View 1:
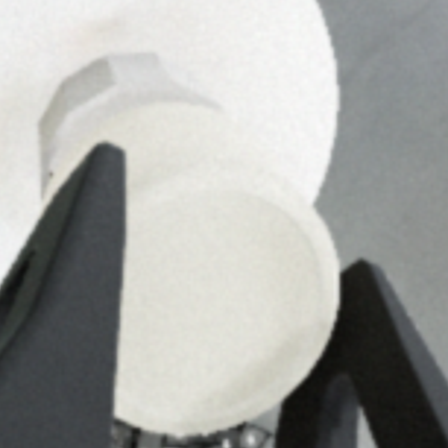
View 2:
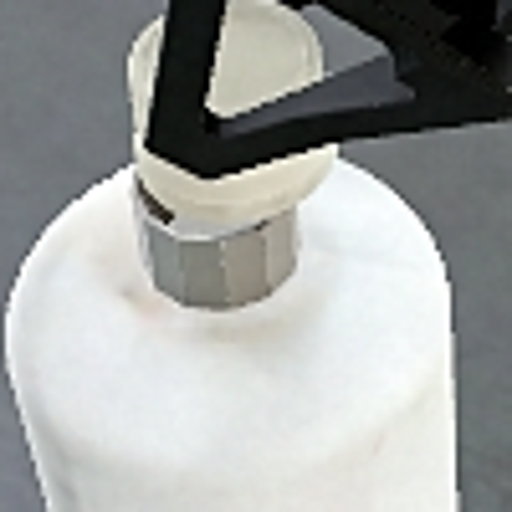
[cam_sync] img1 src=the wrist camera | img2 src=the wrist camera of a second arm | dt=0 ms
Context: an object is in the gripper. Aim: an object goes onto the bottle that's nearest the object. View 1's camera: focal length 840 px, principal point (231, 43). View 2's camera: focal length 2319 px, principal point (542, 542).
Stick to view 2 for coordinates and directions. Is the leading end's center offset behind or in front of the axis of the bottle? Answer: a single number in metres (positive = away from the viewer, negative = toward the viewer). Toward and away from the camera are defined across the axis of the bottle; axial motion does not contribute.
0.0050

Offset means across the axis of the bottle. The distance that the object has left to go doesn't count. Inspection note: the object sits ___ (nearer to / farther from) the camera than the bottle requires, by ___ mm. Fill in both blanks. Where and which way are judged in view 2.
Farther from, 5.0 mm
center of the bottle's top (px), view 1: (146, 182)
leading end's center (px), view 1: (169, 228)
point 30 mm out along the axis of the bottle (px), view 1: (180, 271)
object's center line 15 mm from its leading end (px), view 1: (189, 271)
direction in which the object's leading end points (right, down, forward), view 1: [-0.25, -0.18, 0.95]
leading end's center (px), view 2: (238, 152)
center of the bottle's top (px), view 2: (212, 181)
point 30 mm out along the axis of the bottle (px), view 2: (197, 69)
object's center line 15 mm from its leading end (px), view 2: (230, 96)
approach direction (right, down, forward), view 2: [-0.02, 0.58, 0.82]
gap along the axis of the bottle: 0.0022 m
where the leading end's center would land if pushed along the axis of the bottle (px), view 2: (239, 160)
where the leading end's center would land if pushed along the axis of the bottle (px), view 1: (167, 222)
